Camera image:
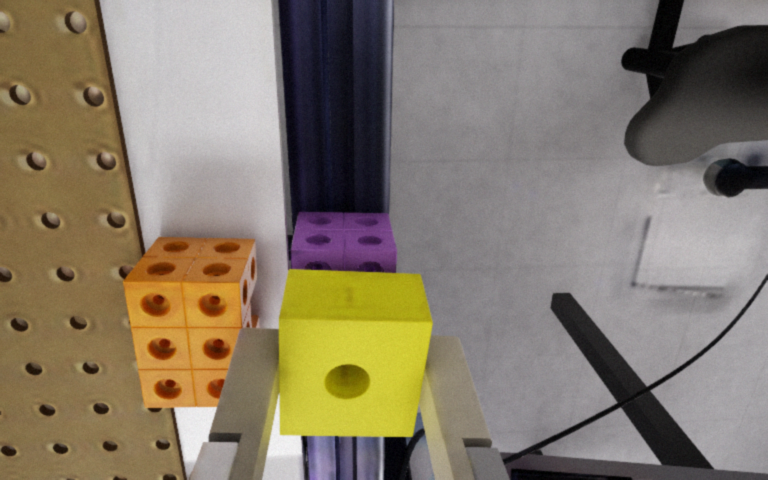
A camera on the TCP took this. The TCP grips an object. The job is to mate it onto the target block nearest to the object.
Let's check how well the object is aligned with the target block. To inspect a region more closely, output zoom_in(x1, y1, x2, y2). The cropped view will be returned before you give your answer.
zoom_in(210, 180, 470, 440)
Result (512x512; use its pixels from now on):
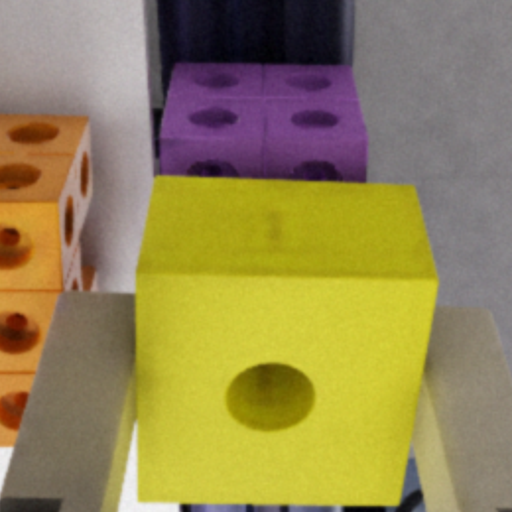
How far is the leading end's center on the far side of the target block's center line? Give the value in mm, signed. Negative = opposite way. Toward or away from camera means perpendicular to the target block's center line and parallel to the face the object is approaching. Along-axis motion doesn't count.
+0.2
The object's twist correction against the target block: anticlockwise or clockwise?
The twist correction is anticlockwise.
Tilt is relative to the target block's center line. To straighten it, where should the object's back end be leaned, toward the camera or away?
It should be leaned toward the camera.
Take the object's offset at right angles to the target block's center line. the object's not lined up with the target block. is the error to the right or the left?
to the right
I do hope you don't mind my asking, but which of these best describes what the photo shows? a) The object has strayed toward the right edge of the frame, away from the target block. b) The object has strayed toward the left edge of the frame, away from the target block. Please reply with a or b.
a
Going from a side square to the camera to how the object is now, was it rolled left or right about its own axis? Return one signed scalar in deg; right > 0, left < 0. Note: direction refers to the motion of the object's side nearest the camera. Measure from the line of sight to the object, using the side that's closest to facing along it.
+4
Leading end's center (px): (278, 291)
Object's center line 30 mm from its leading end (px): (280, 398)
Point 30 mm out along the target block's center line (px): (263, 359)
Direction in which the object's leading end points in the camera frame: [-0.07, -0.46, 0.88]
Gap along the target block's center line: 8.6 mm
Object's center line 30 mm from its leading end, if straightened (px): (282, 391)
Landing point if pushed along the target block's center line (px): (277, 267)
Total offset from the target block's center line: 3.1 mm
